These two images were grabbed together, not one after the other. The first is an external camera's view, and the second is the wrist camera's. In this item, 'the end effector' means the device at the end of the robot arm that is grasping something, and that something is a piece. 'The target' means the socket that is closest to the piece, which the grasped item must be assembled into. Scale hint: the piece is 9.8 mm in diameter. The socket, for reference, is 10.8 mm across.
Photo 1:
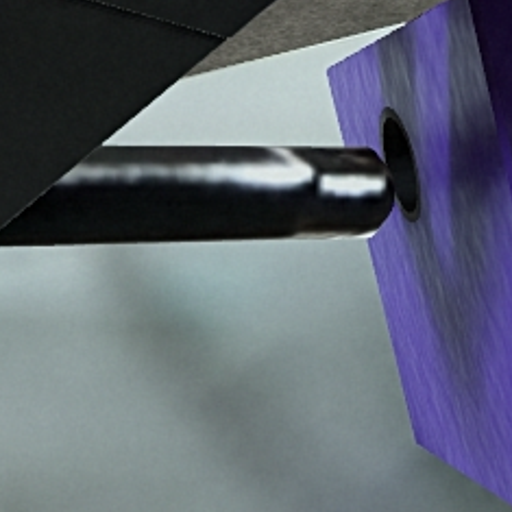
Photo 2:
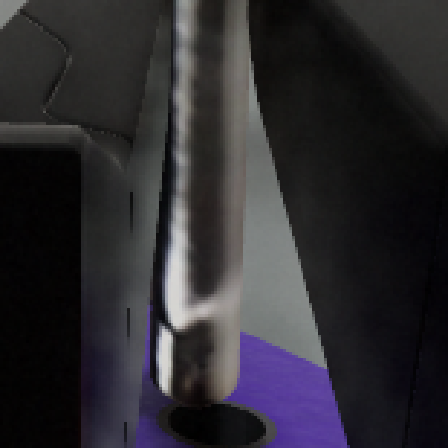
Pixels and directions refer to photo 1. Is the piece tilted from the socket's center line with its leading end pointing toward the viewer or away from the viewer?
away

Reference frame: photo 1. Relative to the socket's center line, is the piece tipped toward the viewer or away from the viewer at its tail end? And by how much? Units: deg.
11.9° toward

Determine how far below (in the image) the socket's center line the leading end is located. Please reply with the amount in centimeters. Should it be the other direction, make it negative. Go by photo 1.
+0.24

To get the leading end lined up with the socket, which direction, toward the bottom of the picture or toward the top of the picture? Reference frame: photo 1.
up

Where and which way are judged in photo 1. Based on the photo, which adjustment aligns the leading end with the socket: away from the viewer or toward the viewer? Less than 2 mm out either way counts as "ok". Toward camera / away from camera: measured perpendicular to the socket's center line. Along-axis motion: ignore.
ok

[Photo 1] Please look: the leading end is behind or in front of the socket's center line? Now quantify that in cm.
0.13 cm in front

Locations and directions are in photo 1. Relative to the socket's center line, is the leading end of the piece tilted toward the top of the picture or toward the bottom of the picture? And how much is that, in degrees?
12.7° down

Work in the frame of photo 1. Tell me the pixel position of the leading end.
(382, 192)

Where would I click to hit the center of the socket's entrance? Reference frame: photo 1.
(399, 165)

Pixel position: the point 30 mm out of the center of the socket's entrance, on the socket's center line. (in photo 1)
(137, 233)

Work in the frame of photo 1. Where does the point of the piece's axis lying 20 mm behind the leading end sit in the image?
(209, 194)

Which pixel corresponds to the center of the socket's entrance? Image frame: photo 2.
(216, 423)

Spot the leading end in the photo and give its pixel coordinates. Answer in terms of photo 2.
(193, 388)

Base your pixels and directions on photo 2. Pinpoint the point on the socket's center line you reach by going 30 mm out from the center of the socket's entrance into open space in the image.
(221, 136)

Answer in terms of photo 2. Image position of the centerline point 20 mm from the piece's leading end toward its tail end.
(198, 218)

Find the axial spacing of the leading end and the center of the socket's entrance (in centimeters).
0.30

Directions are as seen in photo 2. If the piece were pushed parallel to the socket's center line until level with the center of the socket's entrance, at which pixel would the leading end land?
(192, 418)

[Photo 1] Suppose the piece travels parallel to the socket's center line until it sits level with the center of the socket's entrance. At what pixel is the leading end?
(407, 185)

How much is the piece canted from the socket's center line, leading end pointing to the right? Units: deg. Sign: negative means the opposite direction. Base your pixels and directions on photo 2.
-0.6
